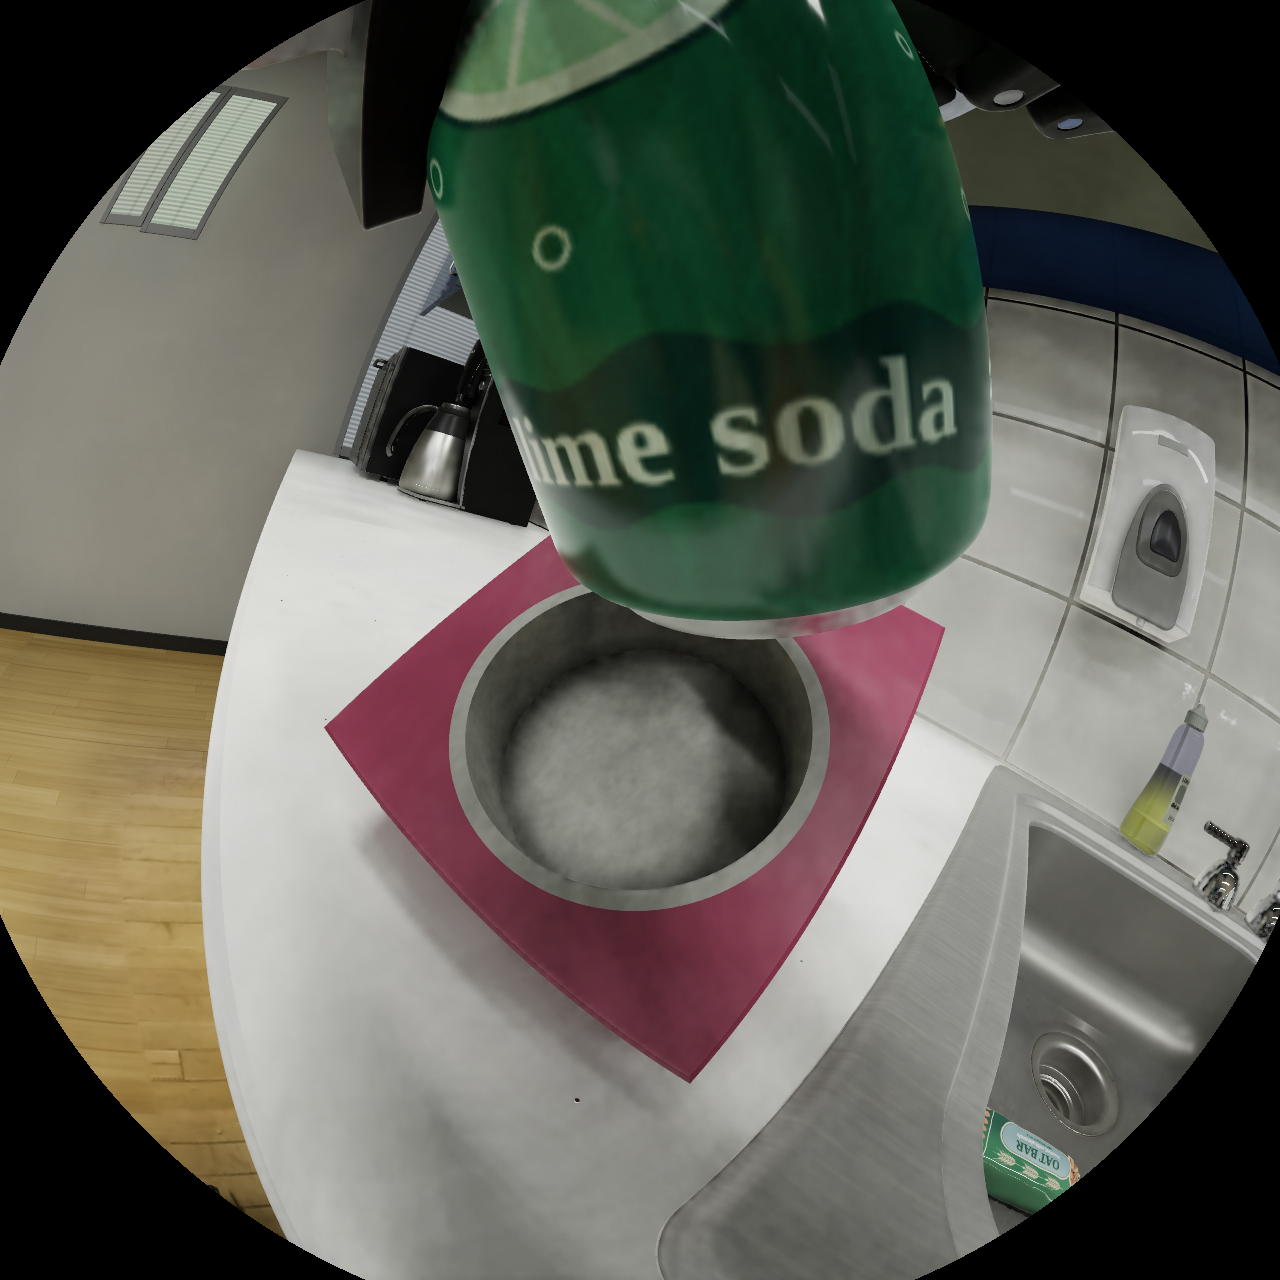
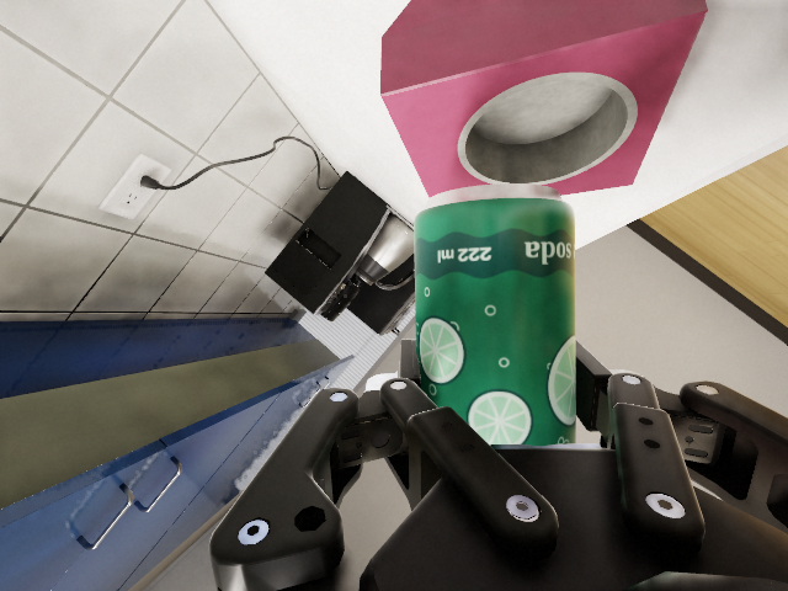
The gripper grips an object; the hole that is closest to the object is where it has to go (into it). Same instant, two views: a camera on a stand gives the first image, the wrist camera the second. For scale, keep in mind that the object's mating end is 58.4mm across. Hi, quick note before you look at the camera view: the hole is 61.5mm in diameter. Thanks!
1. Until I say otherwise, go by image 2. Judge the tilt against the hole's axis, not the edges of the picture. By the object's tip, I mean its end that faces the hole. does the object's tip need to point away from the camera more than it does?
yes

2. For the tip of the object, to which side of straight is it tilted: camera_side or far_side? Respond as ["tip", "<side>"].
["tip", "camera_side"]

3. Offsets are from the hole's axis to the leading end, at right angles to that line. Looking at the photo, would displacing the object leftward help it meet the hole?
No

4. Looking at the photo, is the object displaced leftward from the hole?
Yes

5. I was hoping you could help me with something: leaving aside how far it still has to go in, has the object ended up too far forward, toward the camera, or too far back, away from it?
forward

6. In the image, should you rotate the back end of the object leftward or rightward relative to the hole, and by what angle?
Rightward, 5°

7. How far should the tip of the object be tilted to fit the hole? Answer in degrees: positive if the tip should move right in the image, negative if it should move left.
-5°

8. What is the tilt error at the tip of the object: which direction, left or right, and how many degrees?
Right, 5°
